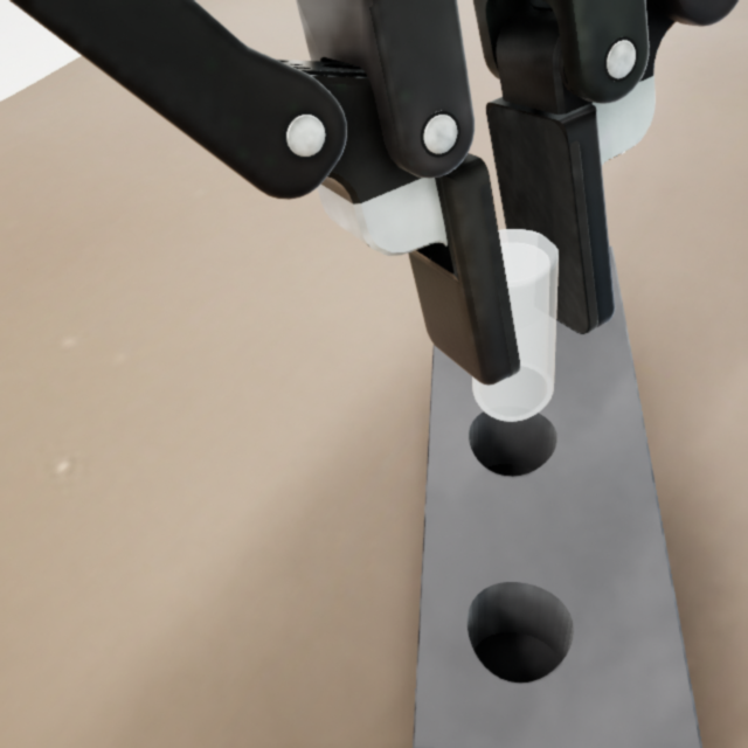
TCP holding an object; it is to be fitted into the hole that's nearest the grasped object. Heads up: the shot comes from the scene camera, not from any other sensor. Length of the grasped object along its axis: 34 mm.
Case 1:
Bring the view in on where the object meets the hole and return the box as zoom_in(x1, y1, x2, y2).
zoom_in(350, 210, 680, 540)
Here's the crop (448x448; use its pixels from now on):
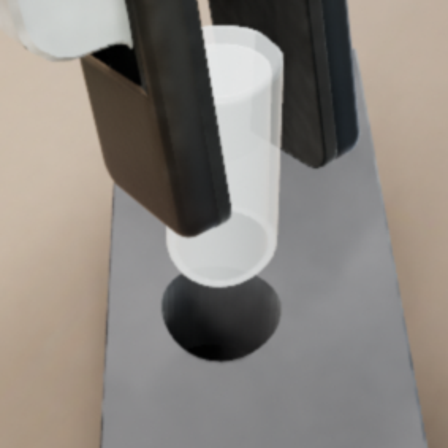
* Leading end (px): (220, 243)
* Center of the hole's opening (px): (220, 310)
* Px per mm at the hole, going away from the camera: 5.4
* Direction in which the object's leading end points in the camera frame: [0.12, 0.66, 0.74]
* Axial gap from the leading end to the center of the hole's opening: 10 mm
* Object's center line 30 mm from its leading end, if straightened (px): (226, 85)
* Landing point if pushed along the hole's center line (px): (218, 285)
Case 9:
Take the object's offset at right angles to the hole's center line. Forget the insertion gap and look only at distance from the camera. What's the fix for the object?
Move it toward the camera.
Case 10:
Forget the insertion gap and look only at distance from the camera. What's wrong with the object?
Too far from the camera.
